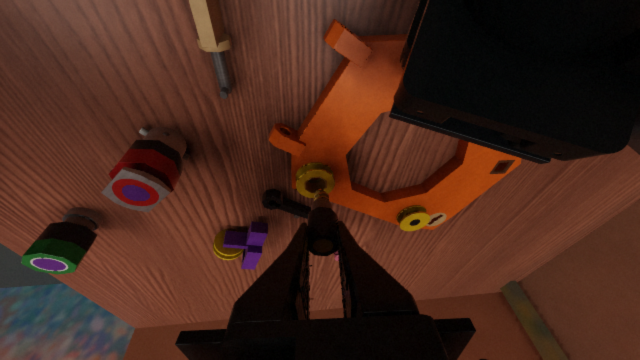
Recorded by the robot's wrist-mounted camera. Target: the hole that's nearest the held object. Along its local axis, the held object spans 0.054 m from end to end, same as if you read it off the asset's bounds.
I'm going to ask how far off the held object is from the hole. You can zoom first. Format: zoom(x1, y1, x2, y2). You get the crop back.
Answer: zoom(260, 150, 360, 250)
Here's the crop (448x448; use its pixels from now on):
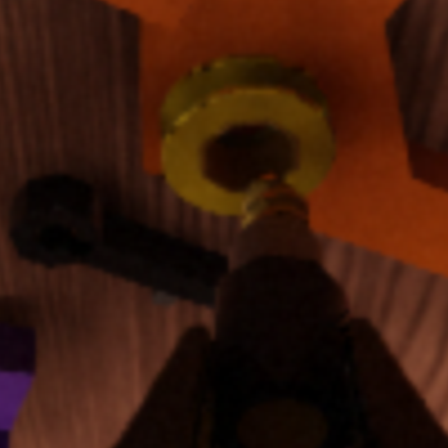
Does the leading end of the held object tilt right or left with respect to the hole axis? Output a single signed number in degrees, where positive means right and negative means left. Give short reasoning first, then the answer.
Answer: Leading end at (274, 195)
50 mm back along its center line: (281, 410)
If it were straight, that would be at (313, 439)
The difference has a component of 26.9 px left
At about 6.78 px/mm, that's 26.9 / 6.78 = 4.0 mm
Its tail end leans asin(4.0 / 50) = 5° that way, so its leading end points right
Answer: 5
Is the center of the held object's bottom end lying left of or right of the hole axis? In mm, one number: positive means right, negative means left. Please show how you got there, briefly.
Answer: Leading end at (274, 195), hole at (250, 159)
Gap along the axis ≈ 12.7 mm
Pushed straight in, it lands at (267, 147)
Its miss has a component of 18.1 px right
Scale that way ≈ 5.18 px/mm
Offset = 18.1 / 5.18 = 3.5 mm
Answer: 3.5
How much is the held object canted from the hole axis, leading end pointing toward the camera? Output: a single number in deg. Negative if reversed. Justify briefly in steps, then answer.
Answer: If it were straight, the held object would be seen about 47° from end-on
It's seen about 39° from end-on
Its tail end leans 47 - 39 = 8° toward the camera, so its leading end points away from the camera
Answer: -8
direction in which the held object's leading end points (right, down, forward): [-0.02, -0.58, 0.82]
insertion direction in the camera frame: [-0.11, -0.69, 0.72]
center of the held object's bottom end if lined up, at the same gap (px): (257, 207)
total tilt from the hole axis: 10 degrees
